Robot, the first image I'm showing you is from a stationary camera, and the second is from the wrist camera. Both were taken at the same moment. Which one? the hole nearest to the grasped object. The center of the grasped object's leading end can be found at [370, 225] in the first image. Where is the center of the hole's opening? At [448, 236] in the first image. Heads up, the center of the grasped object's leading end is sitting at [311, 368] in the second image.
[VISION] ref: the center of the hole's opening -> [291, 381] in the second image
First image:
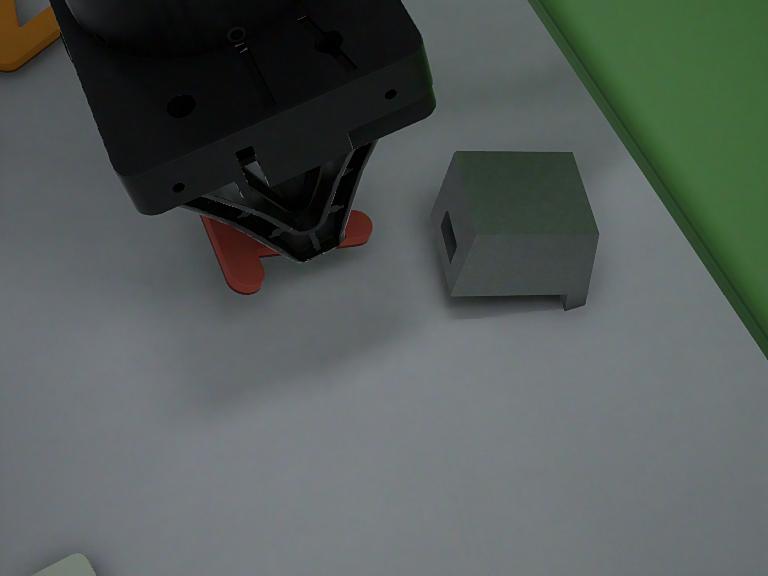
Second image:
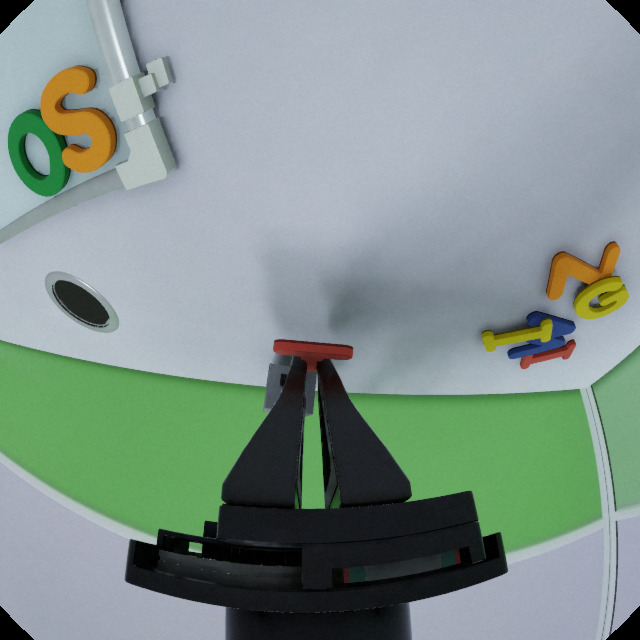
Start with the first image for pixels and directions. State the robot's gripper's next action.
Swing the grasped object's tail end 6° up in the image and 9° away from the camera, pivoting on its leading end. Shift the grasped object 3.0 mm down in the image and 8.5 mm toward the camera. Then guide it straight in.
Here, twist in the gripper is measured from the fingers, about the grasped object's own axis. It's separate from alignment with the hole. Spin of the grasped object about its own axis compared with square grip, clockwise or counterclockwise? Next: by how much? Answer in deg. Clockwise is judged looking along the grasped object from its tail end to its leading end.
Clockwise, 5°
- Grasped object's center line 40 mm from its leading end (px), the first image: [228, 242]
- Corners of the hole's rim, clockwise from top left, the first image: [447, 208], [457, 246], [450, 264], [440, 225]
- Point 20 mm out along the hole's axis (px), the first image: [375, 236]
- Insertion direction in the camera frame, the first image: [0.96, -0.02, 0.28]
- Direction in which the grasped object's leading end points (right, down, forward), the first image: [0.90, -0.13, 0.42]
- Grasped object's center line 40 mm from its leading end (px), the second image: [312, 349]
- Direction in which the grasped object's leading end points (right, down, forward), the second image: [-0.03, 0.34, 0.94]
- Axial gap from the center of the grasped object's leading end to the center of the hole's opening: 19.0 mm
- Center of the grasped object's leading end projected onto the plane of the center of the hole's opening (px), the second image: [305, 375]
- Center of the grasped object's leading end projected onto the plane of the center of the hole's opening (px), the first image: [438, 225]
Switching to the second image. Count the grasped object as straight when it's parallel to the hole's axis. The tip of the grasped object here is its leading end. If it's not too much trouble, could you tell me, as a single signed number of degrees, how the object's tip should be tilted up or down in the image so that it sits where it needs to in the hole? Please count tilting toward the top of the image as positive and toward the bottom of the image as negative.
-2°
